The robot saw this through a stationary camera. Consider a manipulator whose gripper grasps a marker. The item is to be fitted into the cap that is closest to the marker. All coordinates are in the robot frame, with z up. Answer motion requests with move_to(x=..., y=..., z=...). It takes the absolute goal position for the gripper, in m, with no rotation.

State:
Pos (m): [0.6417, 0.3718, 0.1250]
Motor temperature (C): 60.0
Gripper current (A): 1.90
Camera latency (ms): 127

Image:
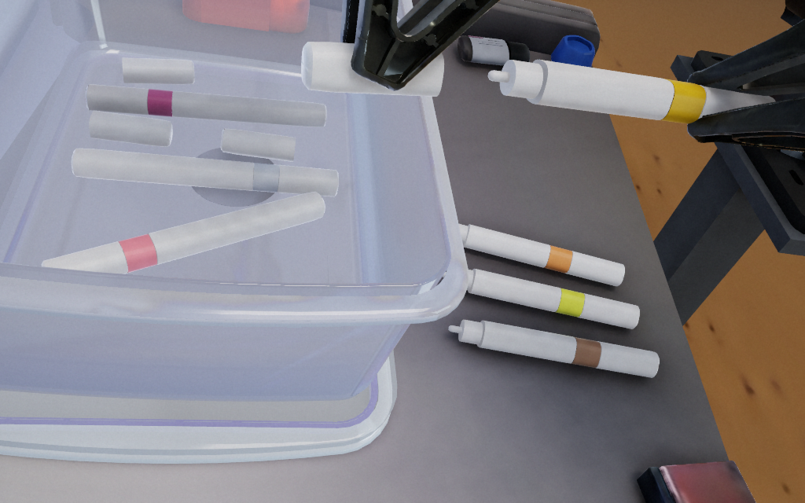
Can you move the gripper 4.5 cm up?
move_to(x=0.6417, y=0.3718, z=0.1700)
